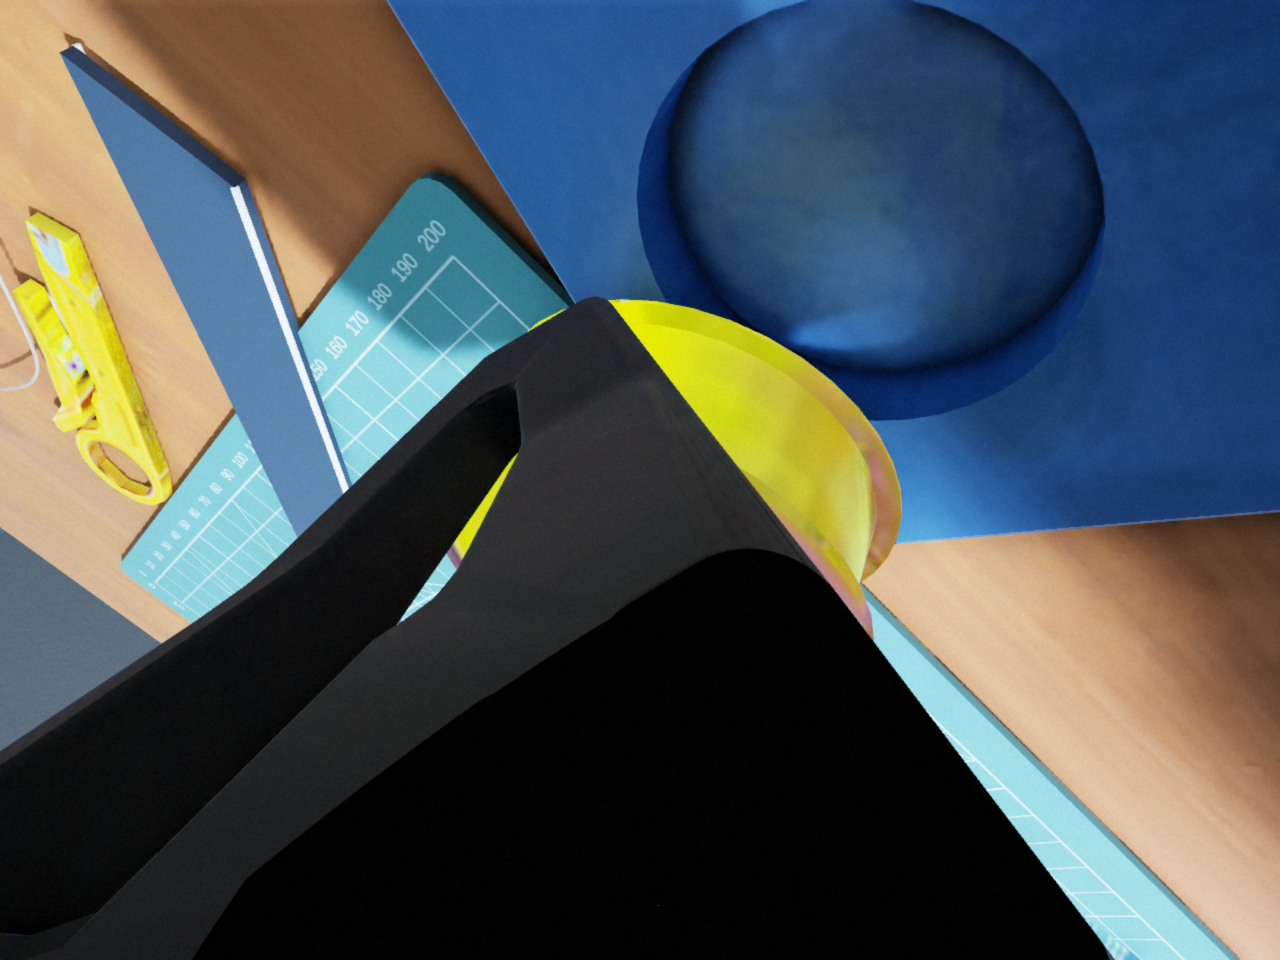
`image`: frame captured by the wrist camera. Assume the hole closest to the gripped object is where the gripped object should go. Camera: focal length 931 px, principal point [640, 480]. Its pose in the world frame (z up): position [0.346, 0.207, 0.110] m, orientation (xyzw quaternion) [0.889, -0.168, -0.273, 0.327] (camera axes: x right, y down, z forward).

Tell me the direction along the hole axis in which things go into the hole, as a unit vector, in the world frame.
[0.00, 0.00, -1.00]

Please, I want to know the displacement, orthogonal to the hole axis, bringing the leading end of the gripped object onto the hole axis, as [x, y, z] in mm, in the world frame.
[19.5, 12.2, 0.0]

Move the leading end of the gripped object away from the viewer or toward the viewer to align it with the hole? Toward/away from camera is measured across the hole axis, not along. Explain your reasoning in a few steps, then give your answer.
Leading end at [688, 471], hole at [849, 241]
Gap along the axis ≈ 21.1 mm
Pushed straight in, it lands at [744, 362]
Its miss has a component of 153.2 px away from the viewer
Scale that way ≈ 6.83 px/mm
Offset = 153.2 / 6.83 = 22.4 mm
Answer: toward

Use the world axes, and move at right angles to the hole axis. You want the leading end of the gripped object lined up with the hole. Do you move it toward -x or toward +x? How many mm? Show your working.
Move to the right ≈ 4.9 mm, along [0.70, -0.72, 0.00]
Move away from the viewer ≈ -22.4 mm, along [-0.72, -0.70, 0.00]
x: 4.9 × 0.7 + -22.4 × -0.72 = 19.6 mm
Answer: 19.6 mm +x

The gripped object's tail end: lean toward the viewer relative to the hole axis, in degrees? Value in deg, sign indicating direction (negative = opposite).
-5

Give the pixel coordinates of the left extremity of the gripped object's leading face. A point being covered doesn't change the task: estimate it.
[500, 381]

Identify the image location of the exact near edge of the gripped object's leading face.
[752, 329]

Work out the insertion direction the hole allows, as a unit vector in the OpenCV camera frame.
[0.38, -0.67, 0.64]
